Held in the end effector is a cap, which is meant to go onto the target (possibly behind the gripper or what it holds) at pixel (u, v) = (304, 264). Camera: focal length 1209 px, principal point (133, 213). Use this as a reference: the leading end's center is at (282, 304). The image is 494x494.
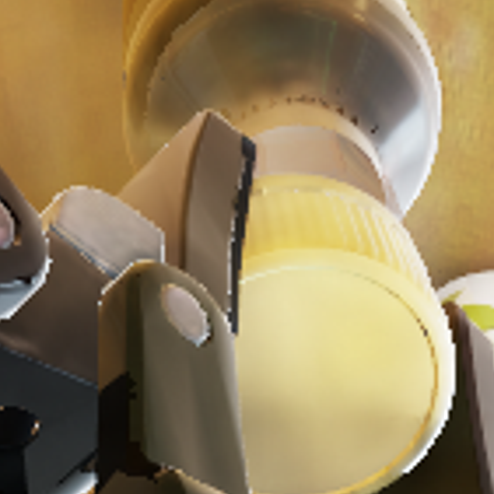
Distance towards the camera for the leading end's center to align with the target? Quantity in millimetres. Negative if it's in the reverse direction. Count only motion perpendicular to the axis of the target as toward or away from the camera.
-2.5

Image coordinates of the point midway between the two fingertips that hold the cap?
(293, 268)

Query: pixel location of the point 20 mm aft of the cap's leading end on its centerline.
(299, 390)

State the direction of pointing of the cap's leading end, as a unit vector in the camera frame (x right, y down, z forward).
[0.03, -0.38, 0.93]

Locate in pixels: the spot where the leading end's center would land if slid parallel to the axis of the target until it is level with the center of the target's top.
(274, 251)
